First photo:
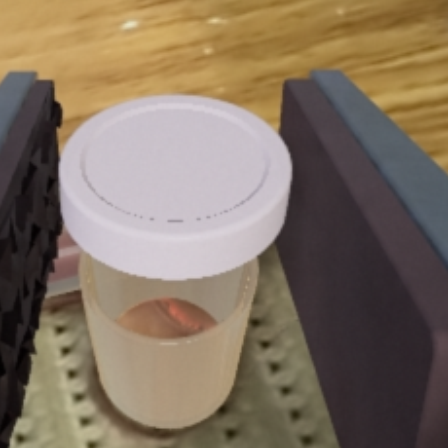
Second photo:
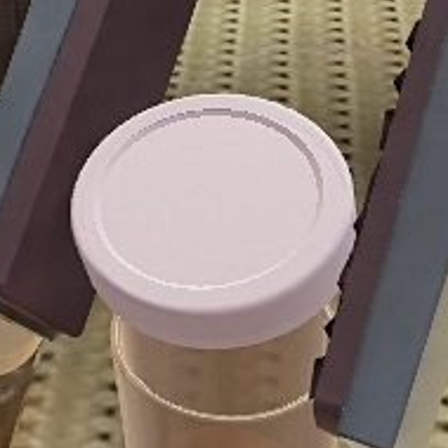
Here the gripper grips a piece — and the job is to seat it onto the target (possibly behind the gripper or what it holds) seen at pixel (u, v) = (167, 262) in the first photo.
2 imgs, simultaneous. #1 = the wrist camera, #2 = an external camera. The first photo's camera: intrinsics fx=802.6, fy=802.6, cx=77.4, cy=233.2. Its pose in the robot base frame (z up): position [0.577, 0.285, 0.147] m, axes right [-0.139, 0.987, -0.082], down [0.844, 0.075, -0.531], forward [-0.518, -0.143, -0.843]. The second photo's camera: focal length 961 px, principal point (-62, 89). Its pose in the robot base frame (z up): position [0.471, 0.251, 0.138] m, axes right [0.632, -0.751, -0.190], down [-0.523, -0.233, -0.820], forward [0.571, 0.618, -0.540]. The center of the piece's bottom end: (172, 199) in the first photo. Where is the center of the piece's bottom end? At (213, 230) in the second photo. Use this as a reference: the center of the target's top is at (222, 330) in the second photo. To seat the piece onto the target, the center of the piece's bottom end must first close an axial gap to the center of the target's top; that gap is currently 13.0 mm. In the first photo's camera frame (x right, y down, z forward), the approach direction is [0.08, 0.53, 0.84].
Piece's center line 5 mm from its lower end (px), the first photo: (173, 162)
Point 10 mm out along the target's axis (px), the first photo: (168, 216)
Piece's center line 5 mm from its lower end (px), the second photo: (205, 197)
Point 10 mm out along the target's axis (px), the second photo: (219, 255)
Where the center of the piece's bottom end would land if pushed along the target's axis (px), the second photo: (218, 330)
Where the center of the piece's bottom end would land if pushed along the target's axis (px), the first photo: (170, 261)

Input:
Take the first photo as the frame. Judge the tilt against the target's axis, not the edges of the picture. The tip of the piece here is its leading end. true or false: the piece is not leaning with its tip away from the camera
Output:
true

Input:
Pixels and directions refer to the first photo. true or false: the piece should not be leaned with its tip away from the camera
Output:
false
